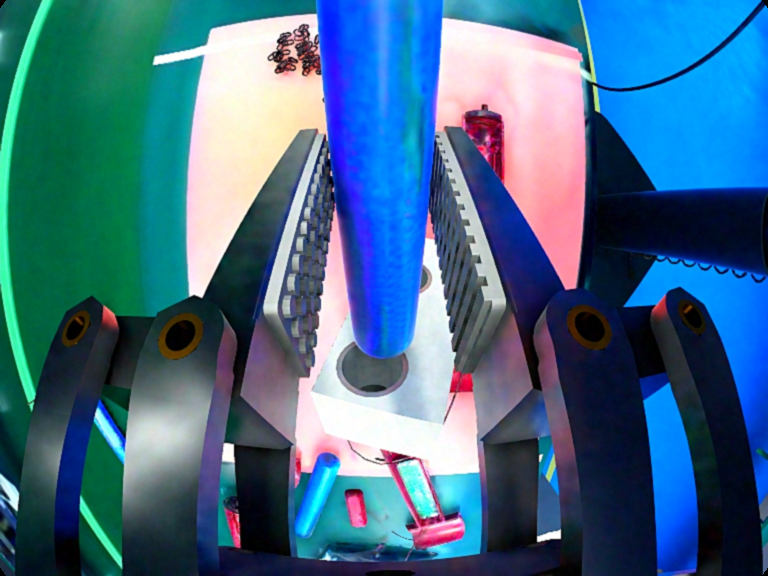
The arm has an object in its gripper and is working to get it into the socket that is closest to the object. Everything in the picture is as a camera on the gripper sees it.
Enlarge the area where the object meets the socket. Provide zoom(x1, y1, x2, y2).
zoom(250, 50, 590, 390)
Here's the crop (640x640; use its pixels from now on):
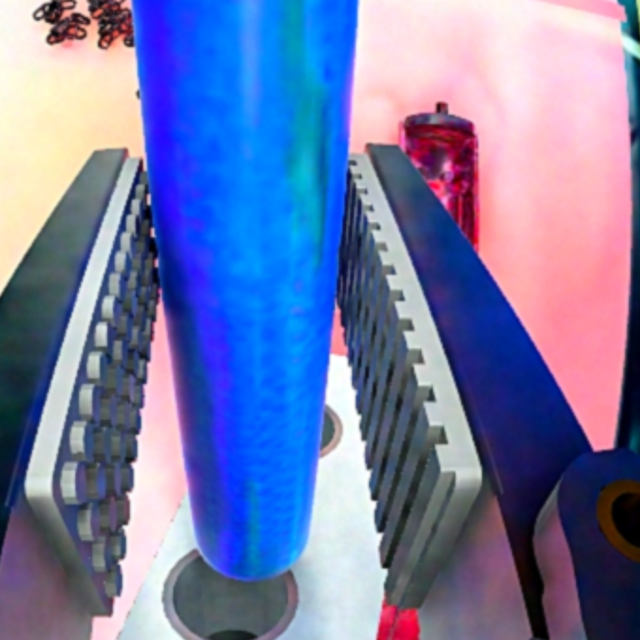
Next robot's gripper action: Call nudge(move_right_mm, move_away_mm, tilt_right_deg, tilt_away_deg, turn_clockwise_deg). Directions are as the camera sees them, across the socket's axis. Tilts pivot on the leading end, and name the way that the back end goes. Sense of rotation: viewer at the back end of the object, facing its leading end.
nudge(-5.0, -5.9, 1, 6, 0)
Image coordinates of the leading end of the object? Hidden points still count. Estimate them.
[252, 536]
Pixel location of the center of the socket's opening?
[230, 593]
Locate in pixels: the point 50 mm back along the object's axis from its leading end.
[249, 360]
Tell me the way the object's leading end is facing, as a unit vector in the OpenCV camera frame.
[0.01, 0.66, 0.75]
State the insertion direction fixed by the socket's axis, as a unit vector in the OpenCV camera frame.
[-0.01, 0.73, 0.68]
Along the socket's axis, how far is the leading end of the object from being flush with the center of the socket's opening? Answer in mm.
13.8 mm
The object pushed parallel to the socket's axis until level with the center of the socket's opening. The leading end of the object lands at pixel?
[251, 572]
